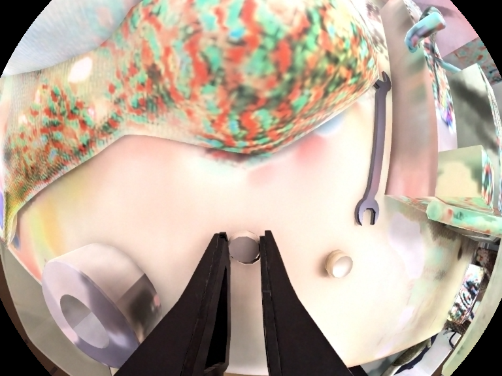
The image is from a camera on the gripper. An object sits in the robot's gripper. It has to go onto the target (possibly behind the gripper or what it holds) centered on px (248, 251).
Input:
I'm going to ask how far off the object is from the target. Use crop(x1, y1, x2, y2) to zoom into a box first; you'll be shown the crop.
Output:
crop(200, 170, 300, 270)
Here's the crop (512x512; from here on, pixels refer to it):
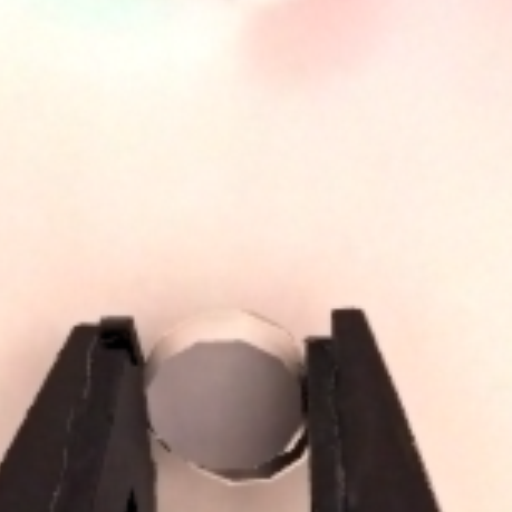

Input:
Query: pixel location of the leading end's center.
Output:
[227, 383]

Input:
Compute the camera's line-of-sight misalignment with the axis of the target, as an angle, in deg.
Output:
20°

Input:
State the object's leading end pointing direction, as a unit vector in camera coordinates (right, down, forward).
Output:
[0.02, -0.22, 0.98]

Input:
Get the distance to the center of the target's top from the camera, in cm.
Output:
9.8 cm

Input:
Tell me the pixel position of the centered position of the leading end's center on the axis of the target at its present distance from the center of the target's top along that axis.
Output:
[250, 431]

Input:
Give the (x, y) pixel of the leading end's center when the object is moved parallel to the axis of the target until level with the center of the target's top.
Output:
[225, 370]

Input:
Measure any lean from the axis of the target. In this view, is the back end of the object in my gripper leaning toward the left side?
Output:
Yes

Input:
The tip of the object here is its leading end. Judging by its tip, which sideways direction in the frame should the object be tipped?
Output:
Left

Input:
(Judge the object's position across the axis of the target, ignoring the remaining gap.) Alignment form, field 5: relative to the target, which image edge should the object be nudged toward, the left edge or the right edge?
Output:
Right edge

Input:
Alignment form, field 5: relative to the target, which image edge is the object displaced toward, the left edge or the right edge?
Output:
Left edge

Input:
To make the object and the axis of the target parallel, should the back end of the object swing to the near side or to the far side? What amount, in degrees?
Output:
Near side, 11°

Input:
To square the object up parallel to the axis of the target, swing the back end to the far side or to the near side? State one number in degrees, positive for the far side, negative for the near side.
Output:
-11

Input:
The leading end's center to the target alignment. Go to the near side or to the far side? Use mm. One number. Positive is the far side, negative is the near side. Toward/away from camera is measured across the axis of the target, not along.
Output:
5.3

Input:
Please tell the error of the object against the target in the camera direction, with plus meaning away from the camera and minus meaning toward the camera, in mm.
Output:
-5.3 mm
